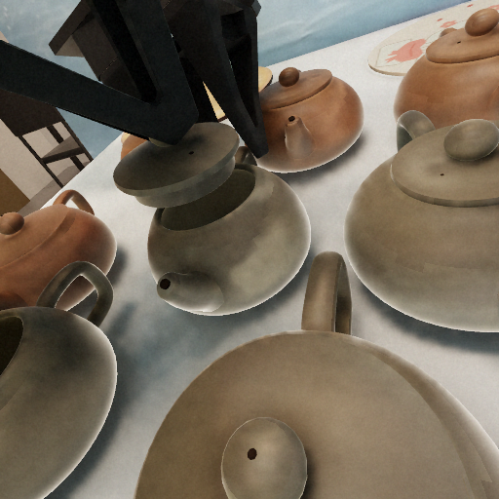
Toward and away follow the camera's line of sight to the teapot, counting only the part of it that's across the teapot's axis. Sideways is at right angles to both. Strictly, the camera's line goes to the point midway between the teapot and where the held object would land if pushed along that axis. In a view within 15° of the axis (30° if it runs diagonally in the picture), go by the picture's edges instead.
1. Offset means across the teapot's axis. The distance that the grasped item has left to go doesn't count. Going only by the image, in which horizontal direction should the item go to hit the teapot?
Rightward

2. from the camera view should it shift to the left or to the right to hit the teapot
to the right

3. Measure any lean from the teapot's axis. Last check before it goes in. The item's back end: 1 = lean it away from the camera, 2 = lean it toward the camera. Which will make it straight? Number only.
1

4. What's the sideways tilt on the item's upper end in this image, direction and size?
Right, 5°

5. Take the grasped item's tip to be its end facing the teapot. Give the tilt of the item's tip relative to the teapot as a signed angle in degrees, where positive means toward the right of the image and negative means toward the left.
-5°
